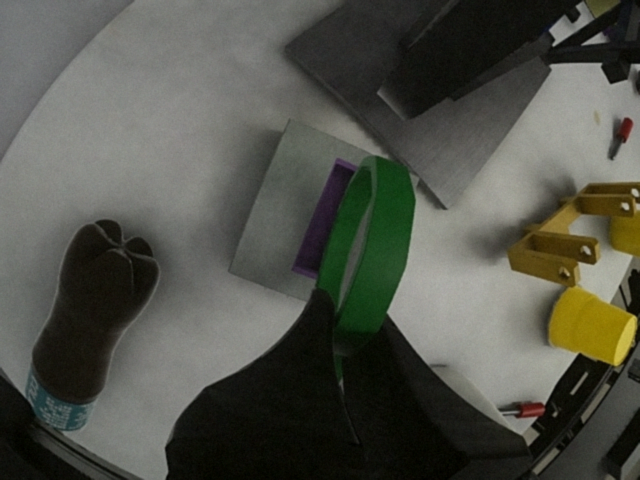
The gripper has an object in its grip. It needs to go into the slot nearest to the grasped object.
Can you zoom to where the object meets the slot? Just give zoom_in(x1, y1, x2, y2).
zoom_in(280, 90, 520, 330)
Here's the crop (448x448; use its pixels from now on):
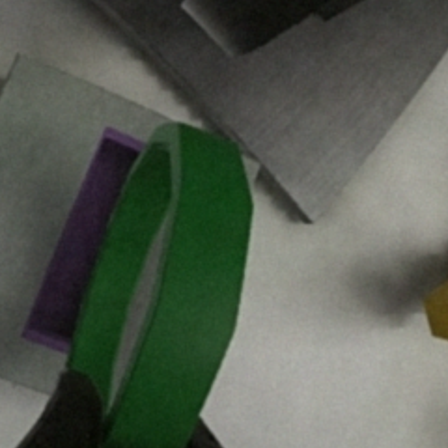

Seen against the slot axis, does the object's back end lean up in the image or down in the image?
Down

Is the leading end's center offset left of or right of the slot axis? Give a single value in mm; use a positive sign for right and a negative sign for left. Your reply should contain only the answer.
3.6

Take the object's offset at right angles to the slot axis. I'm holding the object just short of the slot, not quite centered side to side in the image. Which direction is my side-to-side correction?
Leftward.

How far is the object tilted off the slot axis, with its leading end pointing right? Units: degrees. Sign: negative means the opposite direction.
5

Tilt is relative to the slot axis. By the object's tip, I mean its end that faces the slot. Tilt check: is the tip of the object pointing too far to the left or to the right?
right

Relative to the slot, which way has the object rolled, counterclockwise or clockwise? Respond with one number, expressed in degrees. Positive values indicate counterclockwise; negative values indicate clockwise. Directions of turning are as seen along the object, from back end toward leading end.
5

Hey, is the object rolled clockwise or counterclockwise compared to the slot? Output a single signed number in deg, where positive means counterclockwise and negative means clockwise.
5

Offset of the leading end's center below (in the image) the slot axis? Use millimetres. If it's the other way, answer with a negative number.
6.1

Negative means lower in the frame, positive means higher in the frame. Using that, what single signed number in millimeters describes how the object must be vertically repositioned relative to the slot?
+6.1 mm

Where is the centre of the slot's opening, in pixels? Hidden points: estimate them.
[93, 243]

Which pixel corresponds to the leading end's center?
[116, 268]

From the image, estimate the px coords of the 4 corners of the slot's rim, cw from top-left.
[104, 136], [158, 160], [82, 349], [27, 328]

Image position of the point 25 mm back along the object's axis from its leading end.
[128, 292]

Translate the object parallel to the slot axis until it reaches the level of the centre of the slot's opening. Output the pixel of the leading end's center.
[105, 264]
